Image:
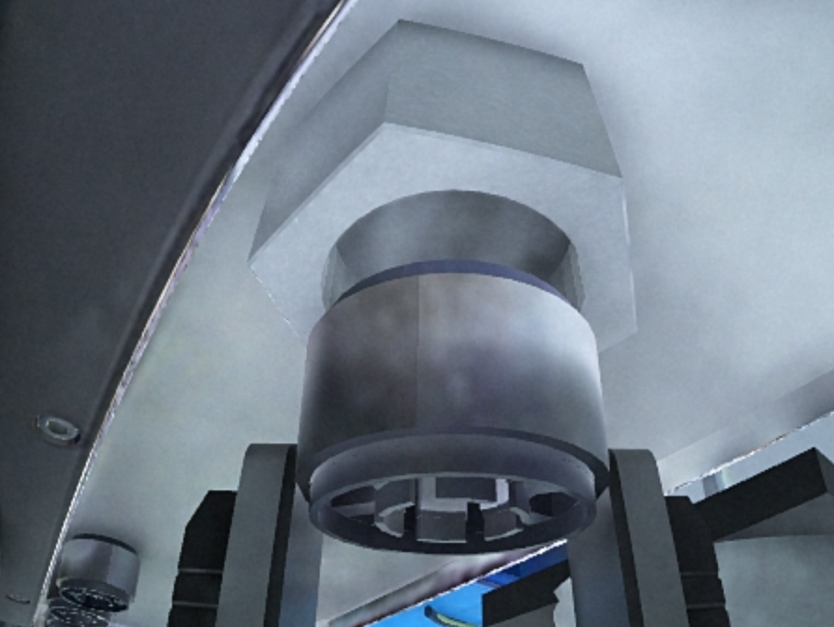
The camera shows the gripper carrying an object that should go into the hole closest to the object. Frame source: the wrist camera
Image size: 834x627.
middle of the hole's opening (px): (453, 296)
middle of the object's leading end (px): (451, 339)
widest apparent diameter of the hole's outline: 265 px
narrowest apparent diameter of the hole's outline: 186 px
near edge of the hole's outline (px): (452, 189)
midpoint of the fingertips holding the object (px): (449, 522)
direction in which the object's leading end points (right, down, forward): [0.00, -0.94, 0.34]
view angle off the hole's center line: 45 degrees
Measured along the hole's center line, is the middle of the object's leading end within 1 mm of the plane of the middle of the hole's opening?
no
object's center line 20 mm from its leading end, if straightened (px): (452, 477)
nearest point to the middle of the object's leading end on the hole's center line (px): (454, 359)
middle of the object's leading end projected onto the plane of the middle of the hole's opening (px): (451, 275)
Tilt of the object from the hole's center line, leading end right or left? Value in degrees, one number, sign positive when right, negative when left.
0
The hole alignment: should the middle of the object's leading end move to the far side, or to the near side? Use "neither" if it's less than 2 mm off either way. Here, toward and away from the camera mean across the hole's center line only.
far side
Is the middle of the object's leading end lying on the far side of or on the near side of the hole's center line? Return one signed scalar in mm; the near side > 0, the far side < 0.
+4
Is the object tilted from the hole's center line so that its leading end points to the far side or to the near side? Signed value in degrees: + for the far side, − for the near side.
-9
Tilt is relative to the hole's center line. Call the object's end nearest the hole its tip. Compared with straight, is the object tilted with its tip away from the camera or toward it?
It's tilted with its tip toward the camera.
